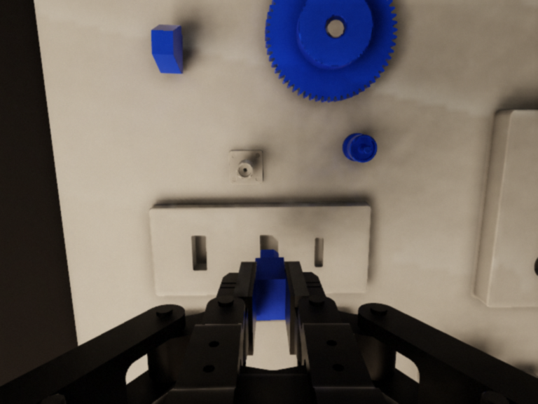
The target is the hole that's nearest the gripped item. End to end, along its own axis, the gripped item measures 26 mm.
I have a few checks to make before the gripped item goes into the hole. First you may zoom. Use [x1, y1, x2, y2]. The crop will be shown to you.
[220, 190, 330, 300]
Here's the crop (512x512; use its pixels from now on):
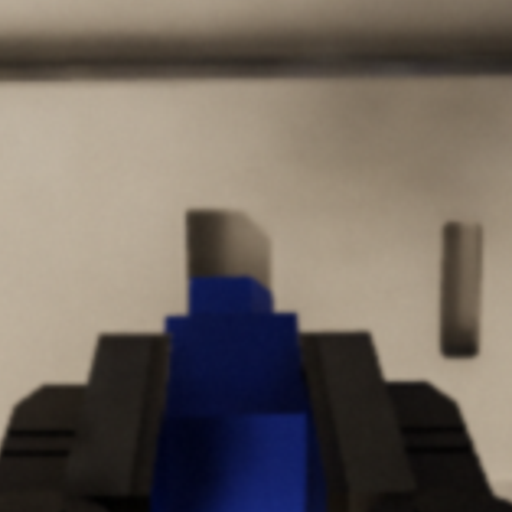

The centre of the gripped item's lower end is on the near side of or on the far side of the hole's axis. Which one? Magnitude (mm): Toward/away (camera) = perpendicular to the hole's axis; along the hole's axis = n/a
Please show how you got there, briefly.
Leading end at (232, 345), hole at (231, 287)
Gap along the axis ≈ 22.6 mm
Pushed straight in, it lands at (228, 272)
Its miss has a component of 15.7 px to the near side
Scale that way ≈ 8.25 px/mm
Offset = 15.7 / 8.25 = 1.9 mm
=> near side, 1.9 mm

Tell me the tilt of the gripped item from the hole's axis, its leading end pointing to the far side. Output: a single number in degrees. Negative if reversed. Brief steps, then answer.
If it were straight, the gripped item would be seen about 22° from end-on
It's seen about 34° from end-on
Its tail end leans 34 - 22 = 12° to the far side, so its leading end points to the near side
=> -12

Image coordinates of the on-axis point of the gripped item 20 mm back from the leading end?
(235, 470)

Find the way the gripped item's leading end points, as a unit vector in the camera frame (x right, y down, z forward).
[-0.01, -0.42, 0.91]

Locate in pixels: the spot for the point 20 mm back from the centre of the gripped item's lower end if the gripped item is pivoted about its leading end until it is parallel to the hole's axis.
(238, 427)
